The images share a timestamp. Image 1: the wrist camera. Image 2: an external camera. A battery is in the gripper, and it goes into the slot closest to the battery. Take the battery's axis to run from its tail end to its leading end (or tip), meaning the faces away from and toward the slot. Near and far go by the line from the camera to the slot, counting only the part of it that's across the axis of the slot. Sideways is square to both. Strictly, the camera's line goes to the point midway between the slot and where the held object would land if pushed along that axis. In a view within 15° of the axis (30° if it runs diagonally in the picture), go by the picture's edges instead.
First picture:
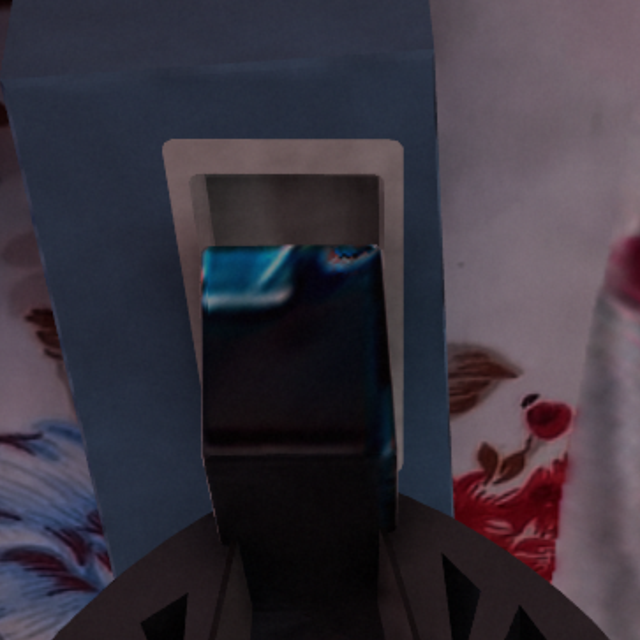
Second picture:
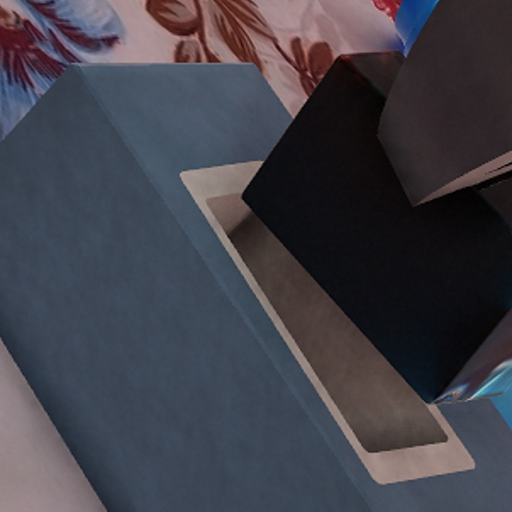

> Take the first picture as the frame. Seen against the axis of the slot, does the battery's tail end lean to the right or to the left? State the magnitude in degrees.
1° right
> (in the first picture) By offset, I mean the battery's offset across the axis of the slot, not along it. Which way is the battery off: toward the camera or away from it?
Toward the camera, 1.7 mm.
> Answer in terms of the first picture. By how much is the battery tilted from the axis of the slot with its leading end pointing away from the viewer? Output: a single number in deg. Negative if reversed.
-9
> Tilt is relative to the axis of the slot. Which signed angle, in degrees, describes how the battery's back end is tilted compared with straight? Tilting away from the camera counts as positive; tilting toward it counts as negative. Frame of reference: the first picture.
+9°
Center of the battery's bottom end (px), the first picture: x=305, y=358
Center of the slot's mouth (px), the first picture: x=302, y=321
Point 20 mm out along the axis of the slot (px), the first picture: x=304, y=452
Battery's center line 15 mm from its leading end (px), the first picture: x=310, y=473
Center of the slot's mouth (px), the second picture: x=322, y=319
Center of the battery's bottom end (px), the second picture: x=363, y=296
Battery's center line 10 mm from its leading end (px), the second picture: x=404, y=243
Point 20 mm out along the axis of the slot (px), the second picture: x=418, y=231
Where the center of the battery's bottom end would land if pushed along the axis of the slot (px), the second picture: x=327, y=329
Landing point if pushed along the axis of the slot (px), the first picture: x=304, y=310
